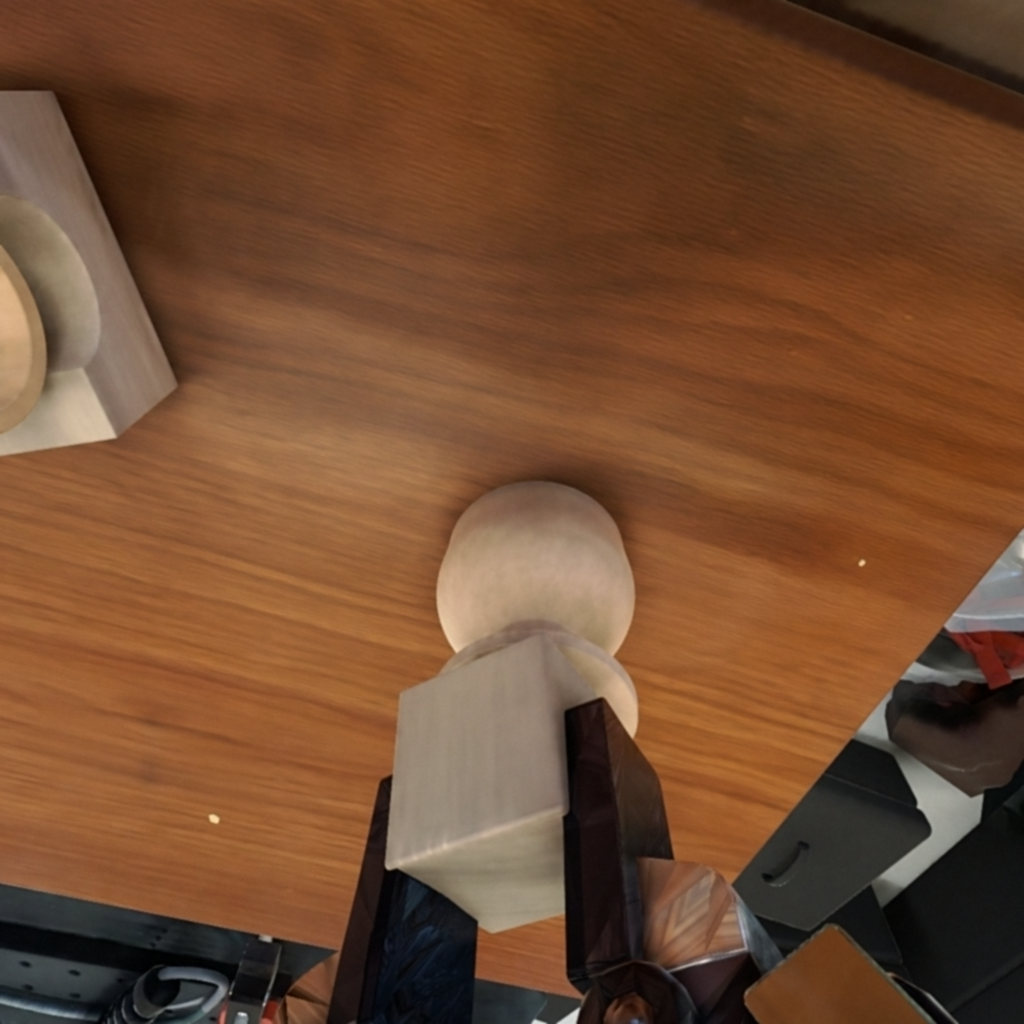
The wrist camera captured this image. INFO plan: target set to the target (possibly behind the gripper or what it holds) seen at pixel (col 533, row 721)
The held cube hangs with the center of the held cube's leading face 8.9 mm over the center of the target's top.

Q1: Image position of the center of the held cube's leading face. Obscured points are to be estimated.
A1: (512,705)
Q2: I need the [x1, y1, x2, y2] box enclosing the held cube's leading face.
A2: [397, 628, 620, 767]
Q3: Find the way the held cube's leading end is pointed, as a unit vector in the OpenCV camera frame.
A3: [-0.04, -0.63, 0.78]
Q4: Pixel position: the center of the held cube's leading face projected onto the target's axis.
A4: (532,758)
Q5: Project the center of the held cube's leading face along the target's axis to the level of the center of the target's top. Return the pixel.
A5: (514,669)
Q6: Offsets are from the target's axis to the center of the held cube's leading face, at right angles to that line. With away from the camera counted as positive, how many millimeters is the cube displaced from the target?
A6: -14 mm
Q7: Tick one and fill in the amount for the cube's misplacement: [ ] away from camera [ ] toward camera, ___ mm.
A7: Toward camera, 14 mm
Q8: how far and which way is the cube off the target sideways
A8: 4 mm left
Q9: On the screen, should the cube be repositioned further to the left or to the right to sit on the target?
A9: It should be repositioned further to the right.
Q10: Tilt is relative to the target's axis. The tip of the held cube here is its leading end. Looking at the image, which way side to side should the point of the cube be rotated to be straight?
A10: Right
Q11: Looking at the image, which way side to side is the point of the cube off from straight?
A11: Left
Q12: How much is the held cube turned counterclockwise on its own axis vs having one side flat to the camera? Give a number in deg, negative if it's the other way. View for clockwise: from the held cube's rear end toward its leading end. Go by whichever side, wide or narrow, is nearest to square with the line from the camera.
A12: 28.9
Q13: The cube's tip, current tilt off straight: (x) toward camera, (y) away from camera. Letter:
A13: x
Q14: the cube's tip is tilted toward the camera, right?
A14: yes
